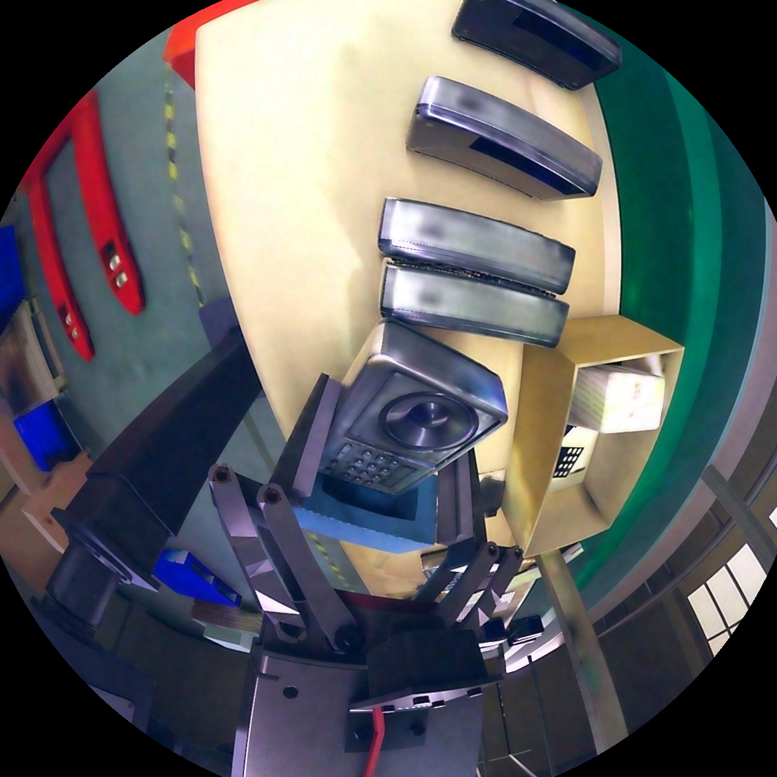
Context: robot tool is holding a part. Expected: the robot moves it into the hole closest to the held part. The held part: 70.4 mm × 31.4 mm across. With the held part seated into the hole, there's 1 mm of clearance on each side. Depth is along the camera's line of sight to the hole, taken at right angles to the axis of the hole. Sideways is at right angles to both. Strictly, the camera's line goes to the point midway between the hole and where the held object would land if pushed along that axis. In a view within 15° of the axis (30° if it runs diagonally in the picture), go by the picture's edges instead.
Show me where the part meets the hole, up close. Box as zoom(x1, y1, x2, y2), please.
zoom(230, 290, 540, 600)
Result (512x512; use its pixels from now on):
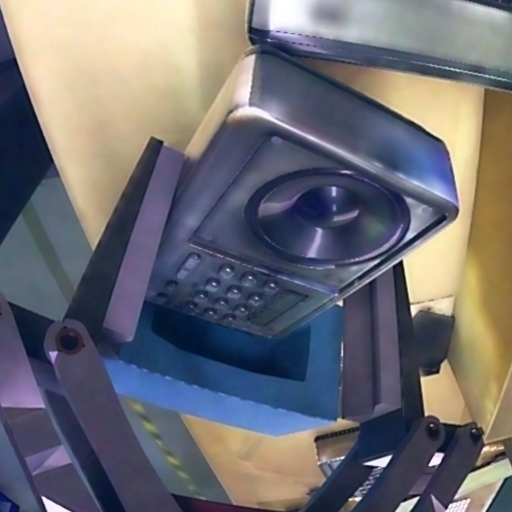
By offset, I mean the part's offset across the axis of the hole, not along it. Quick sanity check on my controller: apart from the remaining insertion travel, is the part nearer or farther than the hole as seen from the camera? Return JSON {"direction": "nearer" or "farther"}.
{"direction": "nearer"}
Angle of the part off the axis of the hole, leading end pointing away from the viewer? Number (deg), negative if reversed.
0
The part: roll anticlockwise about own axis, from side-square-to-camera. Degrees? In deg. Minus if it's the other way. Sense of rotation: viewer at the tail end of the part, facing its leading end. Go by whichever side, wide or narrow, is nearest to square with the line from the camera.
+30
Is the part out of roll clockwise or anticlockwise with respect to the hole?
anticlockwise
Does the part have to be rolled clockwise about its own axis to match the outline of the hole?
yes
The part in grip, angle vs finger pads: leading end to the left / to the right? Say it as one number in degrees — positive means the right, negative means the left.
0
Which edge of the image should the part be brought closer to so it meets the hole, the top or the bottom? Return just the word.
bottom
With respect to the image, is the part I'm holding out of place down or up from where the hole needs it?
up
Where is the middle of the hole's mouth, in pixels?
[237, 329]
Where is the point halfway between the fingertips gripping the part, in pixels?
[274, 190]
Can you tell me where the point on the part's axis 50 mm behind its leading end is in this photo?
[260, 236]
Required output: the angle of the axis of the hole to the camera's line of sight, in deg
32 degrees
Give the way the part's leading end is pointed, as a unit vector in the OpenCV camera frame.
[-0.45, 0.58, 0.68]
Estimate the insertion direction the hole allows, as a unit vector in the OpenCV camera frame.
[-0.48, 0.56, 0.68]
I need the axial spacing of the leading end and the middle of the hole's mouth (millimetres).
1.3 mm
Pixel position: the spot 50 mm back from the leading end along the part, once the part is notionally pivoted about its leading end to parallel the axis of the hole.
[263, 238]
